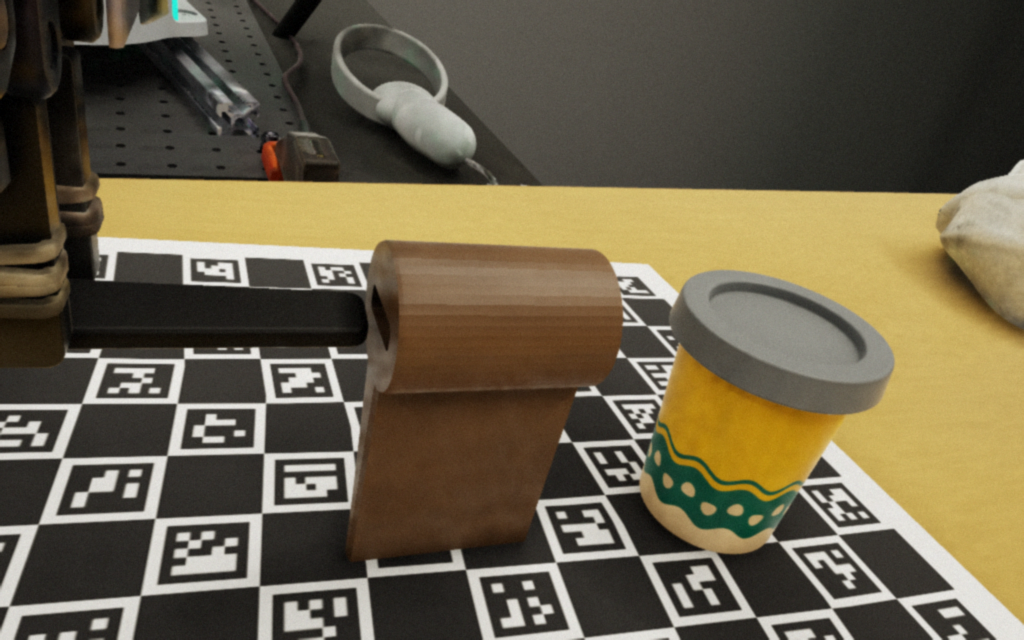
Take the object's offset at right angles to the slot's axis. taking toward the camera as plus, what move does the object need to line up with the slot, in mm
+5 mm
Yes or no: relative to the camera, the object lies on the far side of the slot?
Yes
